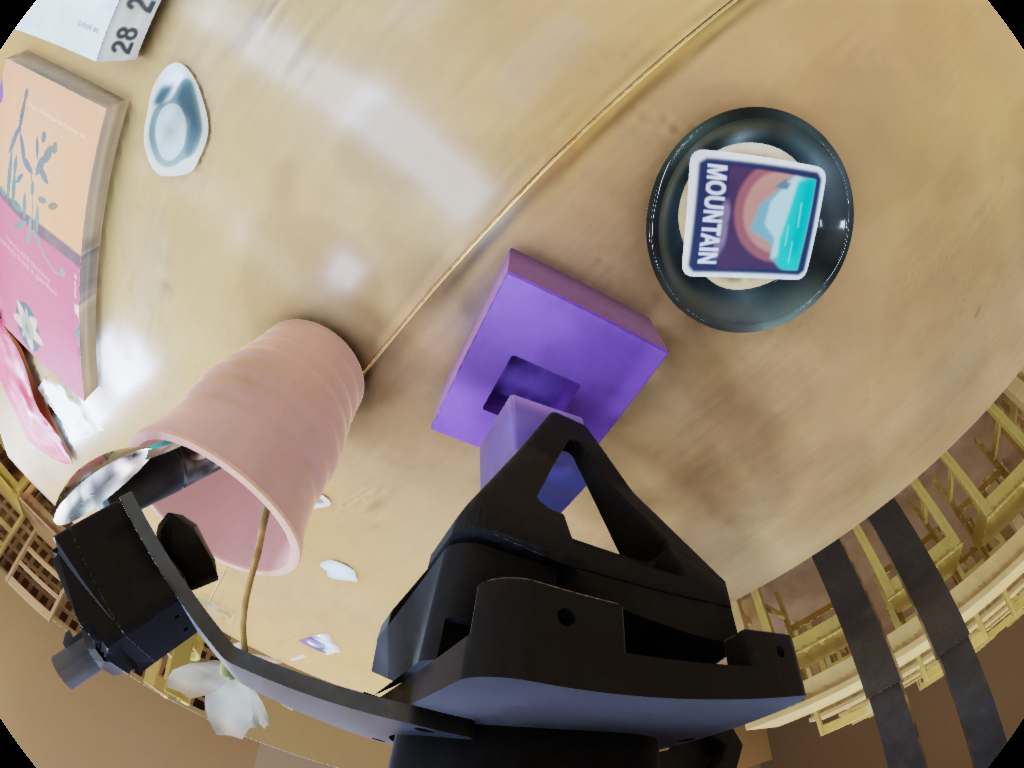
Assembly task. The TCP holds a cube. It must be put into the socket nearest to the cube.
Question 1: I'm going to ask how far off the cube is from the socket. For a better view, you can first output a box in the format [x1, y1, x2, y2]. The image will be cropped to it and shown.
[440, 300, 630, 490]
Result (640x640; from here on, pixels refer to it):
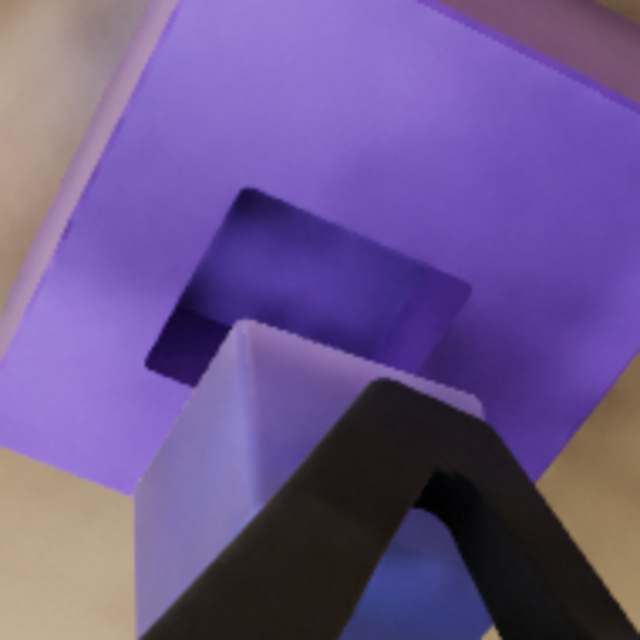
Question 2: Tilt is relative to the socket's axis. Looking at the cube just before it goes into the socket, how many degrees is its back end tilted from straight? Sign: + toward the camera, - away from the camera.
-4.4°
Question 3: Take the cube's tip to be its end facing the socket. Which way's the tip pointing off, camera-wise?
Toward the camera.
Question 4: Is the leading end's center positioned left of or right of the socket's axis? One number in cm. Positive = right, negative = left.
0.0
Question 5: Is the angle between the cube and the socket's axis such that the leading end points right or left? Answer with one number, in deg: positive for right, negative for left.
-5.5
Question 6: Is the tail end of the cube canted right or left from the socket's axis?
right
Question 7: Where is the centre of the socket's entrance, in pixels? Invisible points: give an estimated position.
[305, 327]
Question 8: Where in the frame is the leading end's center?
[303, 443]
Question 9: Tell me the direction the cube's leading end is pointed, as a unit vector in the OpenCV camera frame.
[-0.07, -0.61, 0.79]
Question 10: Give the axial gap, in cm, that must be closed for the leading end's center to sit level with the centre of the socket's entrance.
2.2 cm
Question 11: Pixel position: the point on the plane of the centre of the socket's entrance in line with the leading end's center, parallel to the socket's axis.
[302, 328]
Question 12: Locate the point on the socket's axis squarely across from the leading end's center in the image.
[307, 443]
